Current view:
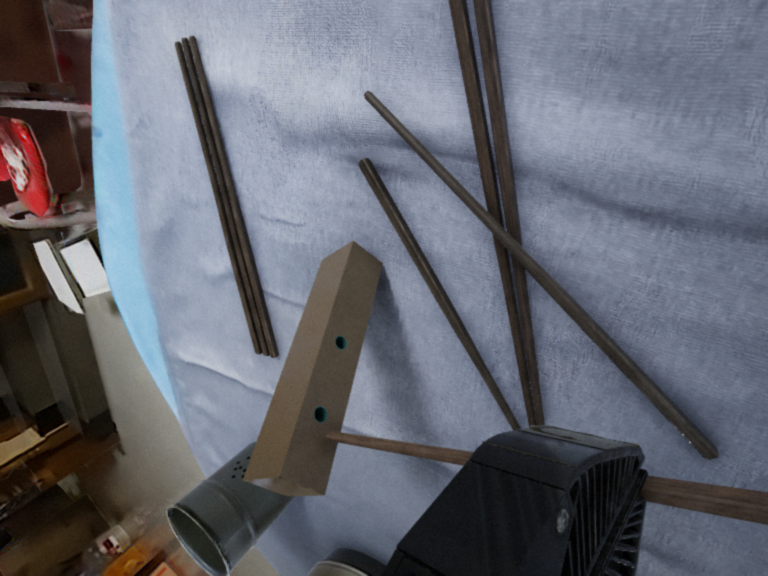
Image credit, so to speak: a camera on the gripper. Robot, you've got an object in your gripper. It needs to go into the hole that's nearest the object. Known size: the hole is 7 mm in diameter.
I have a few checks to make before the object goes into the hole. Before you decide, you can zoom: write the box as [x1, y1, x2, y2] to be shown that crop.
[280, 400, 390, 510]
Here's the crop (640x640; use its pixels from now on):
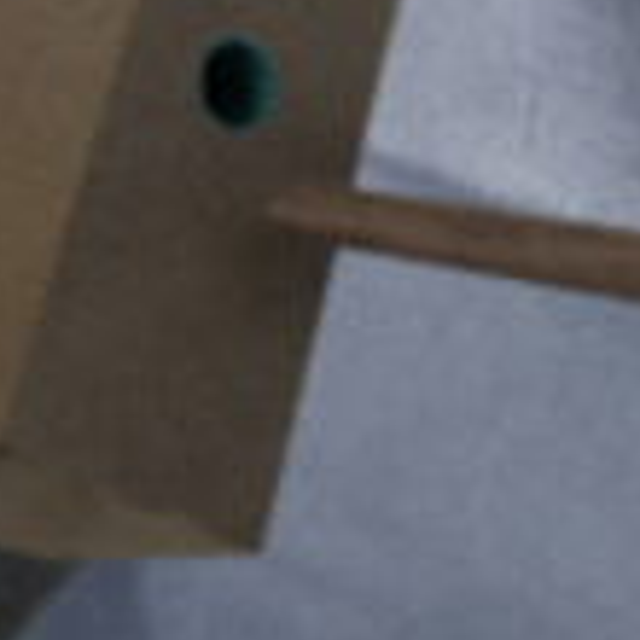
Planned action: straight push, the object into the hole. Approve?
No. Tilt the object's back end 12.9° toward the top of the picture and 5.3° toward the viewer, pivoting on its leading end. Shift the object 10.3 mm toward the top of the picture. Then slide it straight in.
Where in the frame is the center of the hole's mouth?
(236, 84)
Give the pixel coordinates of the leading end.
(280, 207)
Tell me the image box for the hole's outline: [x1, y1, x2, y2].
[201, 40, 270, 127]
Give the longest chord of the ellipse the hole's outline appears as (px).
87
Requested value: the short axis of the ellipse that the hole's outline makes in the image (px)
69
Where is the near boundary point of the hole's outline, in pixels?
(201, 90)
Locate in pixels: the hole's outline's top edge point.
(229, 41)
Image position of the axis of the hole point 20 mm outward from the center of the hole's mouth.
(384, 49)
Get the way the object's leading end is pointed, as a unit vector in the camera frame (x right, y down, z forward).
[-0.77, 0.10, 0.63]
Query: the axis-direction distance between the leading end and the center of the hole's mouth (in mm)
3.9
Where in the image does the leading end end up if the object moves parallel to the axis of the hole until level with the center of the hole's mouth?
(252, 212)
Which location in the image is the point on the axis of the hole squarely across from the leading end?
(264, 77)
